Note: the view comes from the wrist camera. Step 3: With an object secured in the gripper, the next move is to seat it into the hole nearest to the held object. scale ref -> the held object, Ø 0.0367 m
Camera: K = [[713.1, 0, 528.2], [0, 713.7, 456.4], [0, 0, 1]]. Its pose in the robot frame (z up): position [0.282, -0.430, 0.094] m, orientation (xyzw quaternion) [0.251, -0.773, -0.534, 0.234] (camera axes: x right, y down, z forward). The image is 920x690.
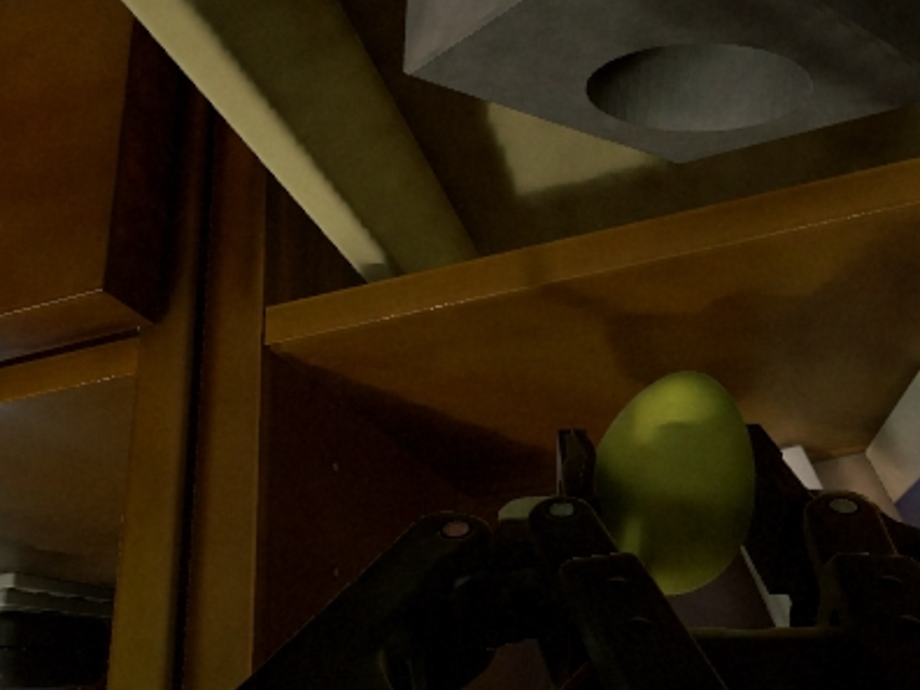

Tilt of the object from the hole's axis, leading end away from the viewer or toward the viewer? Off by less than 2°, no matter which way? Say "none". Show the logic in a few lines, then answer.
If it were straight, the object would be seen about 90° from end-on
It's seen about 119° from end-on
Its tail end leans 119 - 90 = 29° away from the viewer, so its leading end points toward the viewer
Final answer: Toward
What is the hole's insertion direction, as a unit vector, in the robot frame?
[0.16, -0.43, -0.89]
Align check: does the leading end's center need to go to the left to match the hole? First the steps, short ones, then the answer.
Leading end at (696, 376), hole at (695, 94)
Gap along the axis ≈ 49.6 mm
Pushed straight in, it lands at (723, 109)
Its miss has a component of 29.7 px to the right
Scale that way ≈ 5.63 px/mm
Offset = 29.7 / 5.63 = 5.3 mm
Final answer: Yes
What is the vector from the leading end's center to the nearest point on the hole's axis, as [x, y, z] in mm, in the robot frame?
[9.0, -0.1, 1.6]
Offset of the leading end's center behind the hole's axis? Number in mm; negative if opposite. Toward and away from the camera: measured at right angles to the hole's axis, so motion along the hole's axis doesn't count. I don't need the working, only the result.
7.5
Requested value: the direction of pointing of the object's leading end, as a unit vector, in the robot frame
[0.44, -0.71, -0.55]
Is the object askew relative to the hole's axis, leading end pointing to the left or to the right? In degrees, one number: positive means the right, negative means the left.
6
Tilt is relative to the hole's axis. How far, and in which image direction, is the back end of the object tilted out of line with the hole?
6° to the left
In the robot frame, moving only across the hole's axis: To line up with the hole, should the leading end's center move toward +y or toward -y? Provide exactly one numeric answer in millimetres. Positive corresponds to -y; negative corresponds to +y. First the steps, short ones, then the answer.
Move to the right ≈ -5.3 mm, along [-0.63, -0.73, 0.25]
Move away from the viewer ≈ -7.5 mm, along [-0.76, 0.52, -0.39]
y: -5.3 × -0.73 + -7.5 × 0.52 = 0.0 mm
Final answer: 0.0
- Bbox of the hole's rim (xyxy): [586, 43, 812, 131]
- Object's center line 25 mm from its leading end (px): (672, 476)
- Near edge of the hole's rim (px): (697, 43)
